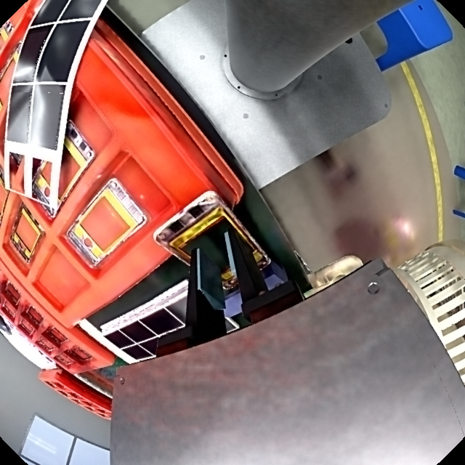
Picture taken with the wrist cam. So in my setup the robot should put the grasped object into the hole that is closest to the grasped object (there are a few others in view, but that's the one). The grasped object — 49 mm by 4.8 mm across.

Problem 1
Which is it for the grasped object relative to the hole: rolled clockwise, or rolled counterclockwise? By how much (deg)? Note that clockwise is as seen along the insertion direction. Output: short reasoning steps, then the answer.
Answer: Across its leading end, its midline runs from (228, 287) to (269, 261)
Matched to the hole, that would run from (227, 285) to (270, 263)
So it's rolled about 7° counterclockwise
Answer: 7° counterclockwise

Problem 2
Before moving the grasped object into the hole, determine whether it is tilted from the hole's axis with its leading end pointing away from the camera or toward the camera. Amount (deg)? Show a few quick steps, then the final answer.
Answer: If it were straight, the grasped object would be seen about 36° from end-on
It's seen about 34° from end-on
Its tail end leans 36 - 34 = 2° toward the camera, so its leading end points away from the camera
Answer: 2° away

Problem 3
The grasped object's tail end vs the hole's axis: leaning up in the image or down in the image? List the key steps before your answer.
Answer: Leading end at (248, 275)
50 mm back along its center line: (219, 249)
If it were straight, that would be at (214, 253)
The difference has a component of 5.5 px up in the image
At about 1.36 px/mm, that's 5.5 / 1.36 = 4.0 mm
Its tail end leans asin(4.0 / 50) = 5° that way, so its leading end points down in the image
Answer: Up

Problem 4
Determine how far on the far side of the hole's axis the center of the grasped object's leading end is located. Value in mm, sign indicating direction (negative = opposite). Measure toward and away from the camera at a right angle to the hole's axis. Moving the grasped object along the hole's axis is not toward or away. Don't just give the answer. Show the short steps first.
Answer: Leading end at (248, 275), hole at (235, 286)
Gap along the axis ≈ 10.0 mm
Pushed straight in, it lands at (253, 278)
Its miss has a component of 12.0 px toward the camera
Scale that way ≈ 0.84 px/mm
Offset = 12.0 / 0.84 = 14.3 mm
Answer: -14.3

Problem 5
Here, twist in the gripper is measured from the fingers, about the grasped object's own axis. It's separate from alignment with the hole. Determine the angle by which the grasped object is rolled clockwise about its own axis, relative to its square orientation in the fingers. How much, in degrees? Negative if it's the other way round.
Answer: -6

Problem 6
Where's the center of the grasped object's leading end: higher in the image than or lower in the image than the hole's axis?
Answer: Higher

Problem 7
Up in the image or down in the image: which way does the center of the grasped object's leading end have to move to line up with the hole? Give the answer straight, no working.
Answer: Down
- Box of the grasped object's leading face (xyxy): [228, 260, 269, 289]
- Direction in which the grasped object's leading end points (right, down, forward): [0.48, 0.52, 0.70]
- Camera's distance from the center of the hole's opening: 21.1 cm
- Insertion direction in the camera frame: [0.55, 0.47, 0.69]
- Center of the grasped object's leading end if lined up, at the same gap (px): (229, 283)
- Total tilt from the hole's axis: 5°
